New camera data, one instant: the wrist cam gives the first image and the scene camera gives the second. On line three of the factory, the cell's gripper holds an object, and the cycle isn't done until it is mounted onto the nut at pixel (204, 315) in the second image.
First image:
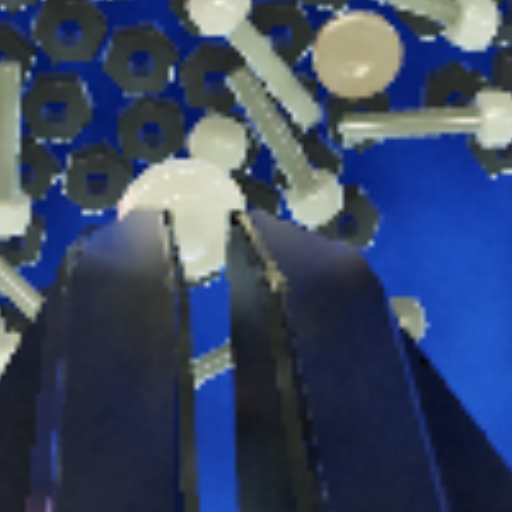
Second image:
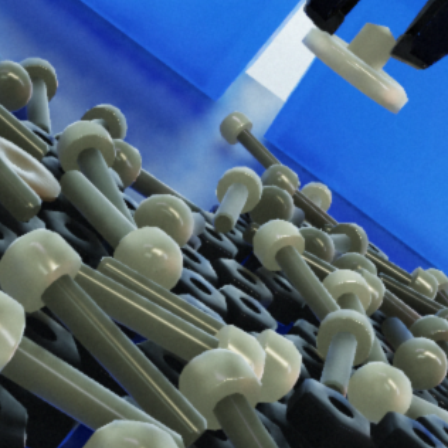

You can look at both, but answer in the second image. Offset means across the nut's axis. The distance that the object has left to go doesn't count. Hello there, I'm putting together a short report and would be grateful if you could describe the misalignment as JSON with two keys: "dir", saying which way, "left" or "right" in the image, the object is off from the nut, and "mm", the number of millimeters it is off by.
{"dir": "left", "mm": 3.2}

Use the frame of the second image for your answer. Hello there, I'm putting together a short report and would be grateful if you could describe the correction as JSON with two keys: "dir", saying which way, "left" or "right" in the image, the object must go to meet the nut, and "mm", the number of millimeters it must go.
{"dir": "right", "mm": 3.2}

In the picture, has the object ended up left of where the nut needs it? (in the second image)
Yes

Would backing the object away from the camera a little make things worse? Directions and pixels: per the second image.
Yes
